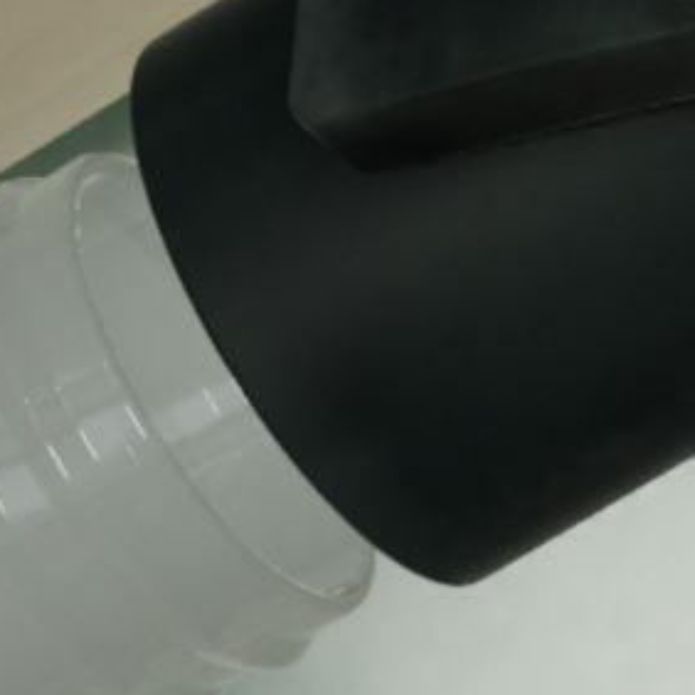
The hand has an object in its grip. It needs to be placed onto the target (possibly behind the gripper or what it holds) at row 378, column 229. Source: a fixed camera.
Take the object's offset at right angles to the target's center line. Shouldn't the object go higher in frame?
No
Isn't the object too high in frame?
Yes
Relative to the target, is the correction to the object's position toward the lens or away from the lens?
Toward the lens
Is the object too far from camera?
Yes
